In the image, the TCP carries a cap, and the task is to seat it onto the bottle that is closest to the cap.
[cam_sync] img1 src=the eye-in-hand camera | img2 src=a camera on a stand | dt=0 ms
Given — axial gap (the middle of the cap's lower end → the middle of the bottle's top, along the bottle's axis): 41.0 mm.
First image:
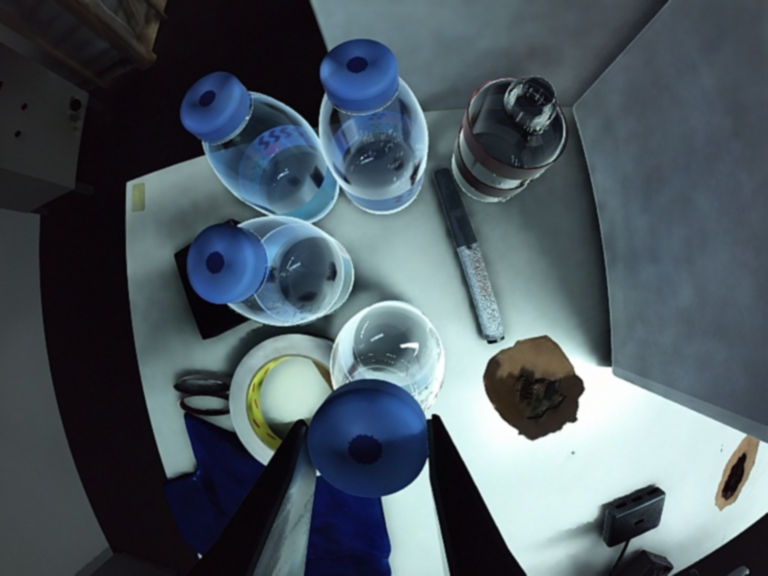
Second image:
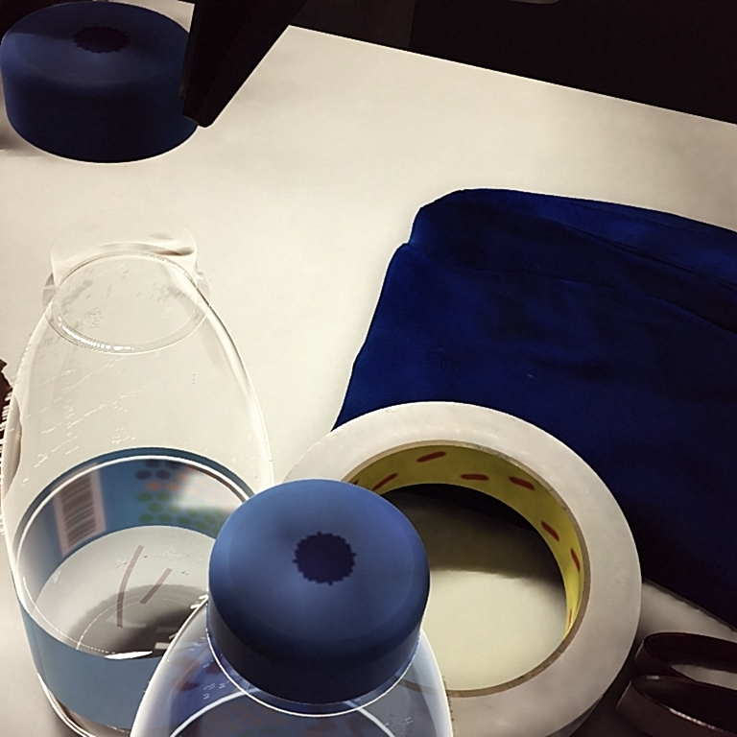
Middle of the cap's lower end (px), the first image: (371, 430)
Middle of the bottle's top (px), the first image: (379, 393)
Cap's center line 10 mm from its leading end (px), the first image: (367, 445)
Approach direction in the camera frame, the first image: [0.06, 0.00, 1.00]
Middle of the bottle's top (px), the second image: (127, 292)
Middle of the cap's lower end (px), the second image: (105, 111)
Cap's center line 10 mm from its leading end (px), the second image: (102, 56)
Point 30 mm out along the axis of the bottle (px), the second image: (118, 163)
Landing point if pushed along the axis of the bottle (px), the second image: (119, 296)
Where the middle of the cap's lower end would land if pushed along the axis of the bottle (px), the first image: (381, 390)
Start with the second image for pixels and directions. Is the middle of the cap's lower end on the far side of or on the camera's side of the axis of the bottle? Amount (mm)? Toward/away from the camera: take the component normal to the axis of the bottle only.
0.9 mm to the camera's side
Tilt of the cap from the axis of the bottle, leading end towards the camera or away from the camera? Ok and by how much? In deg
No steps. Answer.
1 deg away
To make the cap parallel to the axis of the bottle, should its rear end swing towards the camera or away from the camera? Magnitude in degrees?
1 deg away
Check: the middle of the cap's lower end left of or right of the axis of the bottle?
Left
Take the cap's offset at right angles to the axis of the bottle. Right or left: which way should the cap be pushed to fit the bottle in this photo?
It should be pushed to the right.
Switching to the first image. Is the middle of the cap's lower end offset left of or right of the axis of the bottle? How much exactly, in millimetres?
0.4 mm right
